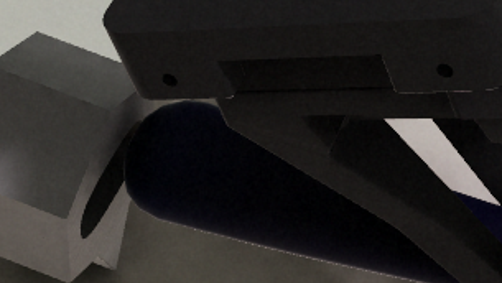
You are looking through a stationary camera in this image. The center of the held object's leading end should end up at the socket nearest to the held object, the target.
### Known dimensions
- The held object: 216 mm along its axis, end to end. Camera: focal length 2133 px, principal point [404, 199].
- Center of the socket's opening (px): [112, 179]
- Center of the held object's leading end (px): [132, 145]
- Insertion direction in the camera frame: [-0.93, -0.35, 0.14]
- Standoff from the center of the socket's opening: 0.12 cm
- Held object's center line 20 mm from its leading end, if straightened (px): [227, 181]
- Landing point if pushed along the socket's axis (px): [126, 143]
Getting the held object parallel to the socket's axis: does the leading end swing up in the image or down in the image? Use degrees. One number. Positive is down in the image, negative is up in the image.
-4
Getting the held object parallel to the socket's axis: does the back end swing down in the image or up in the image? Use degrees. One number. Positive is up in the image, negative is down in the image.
-4
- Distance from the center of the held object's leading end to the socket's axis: 0.73 cm
